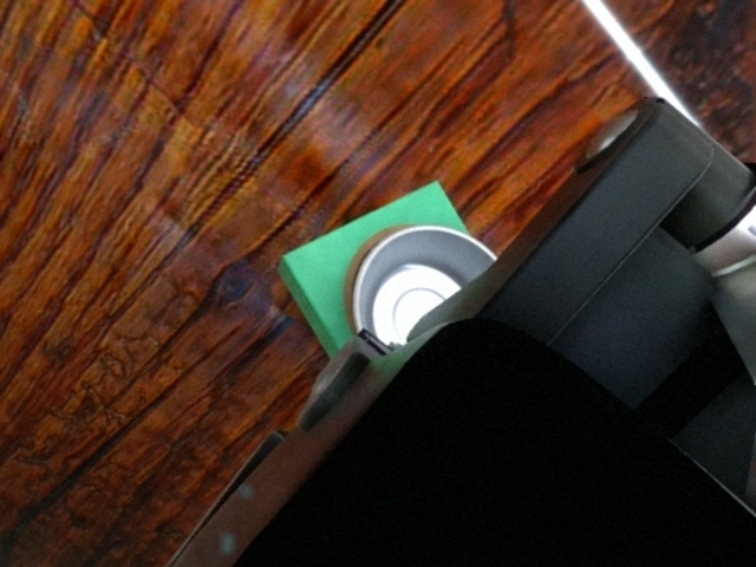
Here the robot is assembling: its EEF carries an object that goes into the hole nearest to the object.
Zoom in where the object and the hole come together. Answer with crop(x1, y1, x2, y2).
crop(240, 170, 540, 470)
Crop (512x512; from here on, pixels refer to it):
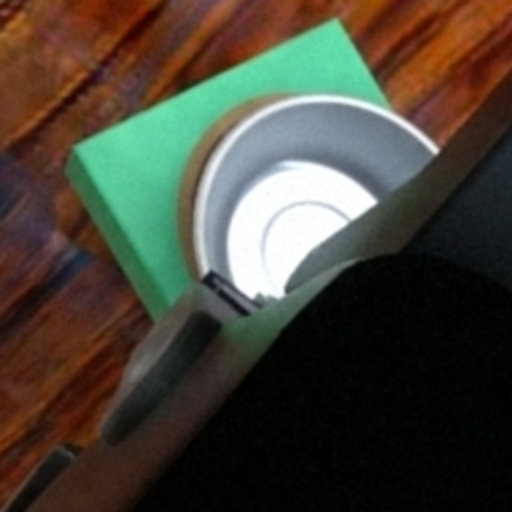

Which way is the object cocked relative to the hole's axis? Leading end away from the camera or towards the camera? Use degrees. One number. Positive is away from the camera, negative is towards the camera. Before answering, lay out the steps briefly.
Leading end at (314, 256)
10 mm back along its center line: (331, 247)
If it were straight, that would be at (333, 252)
The difference has a component of 0.8 px towards the camera
At about 3.43 px/mm, that's 0.8 / 3.43 = 0.2 mm
Its back end leans asin(0.2 / 10) = 1° that way, so its leading end points away from the camera
Answer: 1

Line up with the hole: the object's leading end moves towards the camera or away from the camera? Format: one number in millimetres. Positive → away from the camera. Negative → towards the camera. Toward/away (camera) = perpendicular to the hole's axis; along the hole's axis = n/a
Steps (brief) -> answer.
Leading end at (314, 256), hole at (307, 219)
Gap along the axis ≈ 4.1 mm
Pushed straight in, it lands at (307, 258)
Its miss has a component of 11.1 px towards the camera
Scale that way ≈ 3.18 px/mm
Offset = 11.1 / 3.18 = 3.5 mm
Answer: 3.5

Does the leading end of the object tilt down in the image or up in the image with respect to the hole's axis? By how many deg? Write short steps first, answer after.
Leading end at (314, 256)
10 mm back along its center line: (331, 247)
If it were straight, that would be at (333, 252)
The difference has a component of 5.1 px up in the image
At about 3.98 px/mm, that's 5.1 / 3.98 = 1.3 mm
Its back end leans asin(1.3 / 10) = 7° that way, so its leading end points down in the image
Answer: Down, 7°

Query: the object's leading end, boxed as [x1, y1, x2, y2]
[216, 162, 404, 362]

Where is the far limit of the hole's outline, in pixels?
(402, 192)
